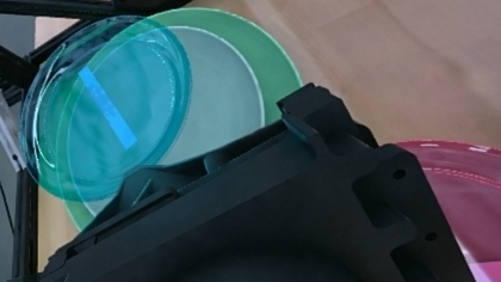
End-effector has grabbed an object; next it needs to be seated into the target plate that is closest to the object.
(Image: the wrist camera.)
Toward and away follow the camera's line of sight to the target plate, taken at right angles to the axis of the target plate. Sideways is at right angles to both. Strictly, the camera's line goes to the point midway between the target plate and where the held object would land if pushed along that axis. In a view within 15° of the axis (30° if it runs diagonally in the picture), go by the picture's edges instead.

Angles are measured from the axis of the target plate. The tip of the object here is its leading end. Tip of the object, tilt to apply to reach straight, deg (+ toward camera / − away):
3°
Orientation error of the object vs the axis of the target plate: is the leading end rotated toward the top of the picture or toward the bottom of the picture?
down
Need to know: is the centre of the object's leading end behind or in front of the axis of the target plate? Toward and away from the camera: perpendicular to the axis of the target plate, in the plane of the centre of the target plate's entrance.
behind
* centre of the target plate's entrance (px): [146, 118]
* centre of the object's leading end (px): [104, 102]
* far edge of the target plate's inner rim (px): [88, 82]
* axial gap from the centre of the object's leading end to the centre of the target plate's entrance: 42.2 mm
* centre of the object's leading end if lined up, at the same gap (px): [122, 102]
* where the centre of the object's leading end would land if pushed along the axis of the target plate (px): [130, 117]
